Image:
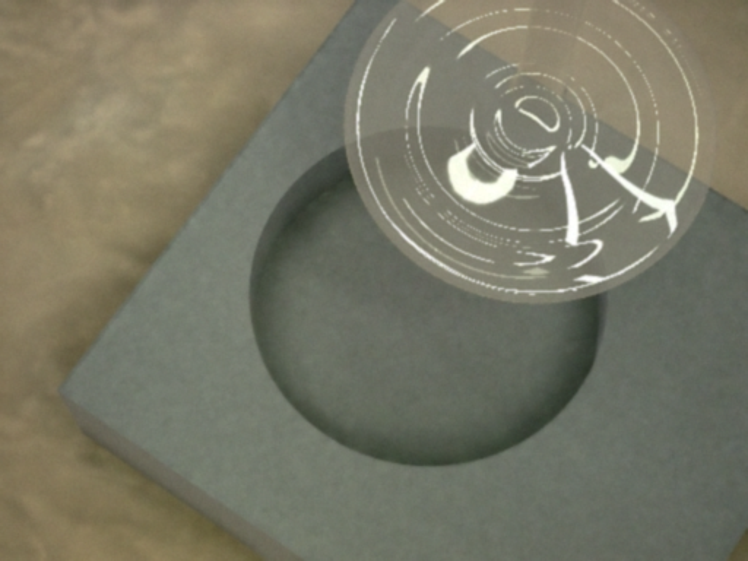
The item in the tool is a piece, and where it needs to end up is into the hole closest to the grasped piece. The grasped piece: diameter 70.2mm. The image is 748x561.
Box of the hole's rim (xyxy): [249, 126, 607, 466]
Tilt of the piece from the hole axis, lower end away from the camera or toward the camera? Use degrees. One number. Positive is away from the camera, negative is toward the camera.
0.6
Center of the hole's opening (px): [428, 291]
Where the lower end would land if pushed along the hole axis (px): [519, 187]
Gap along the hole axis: 30.1 mm
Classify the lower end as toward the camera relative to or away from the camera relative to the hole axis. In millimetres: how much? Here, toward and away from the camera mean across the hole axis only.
Away, 24.4 mm
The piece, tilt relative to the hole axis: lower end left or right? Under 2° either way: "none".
none
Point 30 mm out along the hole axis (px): [431, 239]
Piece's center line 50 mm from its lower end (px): [557, 11]
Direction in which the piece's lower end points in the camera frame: [-0.02, 0.31, 0.95]
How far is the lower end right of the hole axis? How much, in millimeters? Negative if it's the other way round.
15.8
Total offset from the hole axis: 29.0 mm
